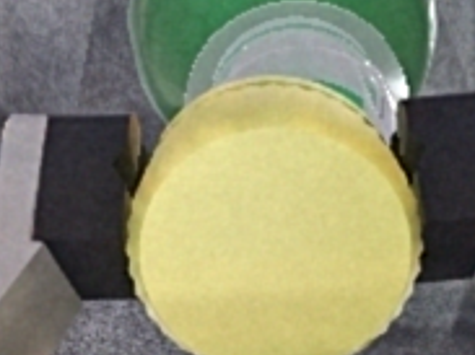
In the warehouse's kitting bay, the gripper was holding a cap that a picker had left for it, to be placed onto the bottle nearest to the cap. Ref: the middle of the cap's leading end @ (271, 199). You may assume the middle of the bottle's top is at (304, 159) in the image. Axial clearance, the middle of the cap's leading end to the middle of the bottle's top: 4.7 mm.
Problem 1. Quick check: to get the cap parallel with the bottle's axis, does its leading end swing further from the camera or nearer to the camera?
nearer
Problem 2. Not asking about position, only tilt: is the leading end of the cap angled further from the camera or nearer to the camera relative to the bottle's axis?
further
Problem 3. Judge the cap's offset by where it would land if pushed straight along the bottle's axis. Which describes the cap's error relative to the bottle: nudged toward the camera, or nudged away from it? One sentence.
It's nudged away from the camera.
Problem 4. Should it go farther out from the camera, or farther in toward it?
Farther in toward the camera, 2.7 mm.
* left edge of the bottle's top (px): (203, 170)
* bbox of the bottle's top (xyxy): [203, 64, 404, 244]
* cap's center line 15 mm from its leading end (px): (274, 243)
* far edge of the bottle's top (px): (313, 245)
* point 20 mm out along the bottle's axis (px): (318, 240)
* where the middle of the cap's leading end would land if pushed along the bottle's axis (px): (270, 182)
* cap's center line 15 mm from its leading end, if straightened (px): (276, 264)
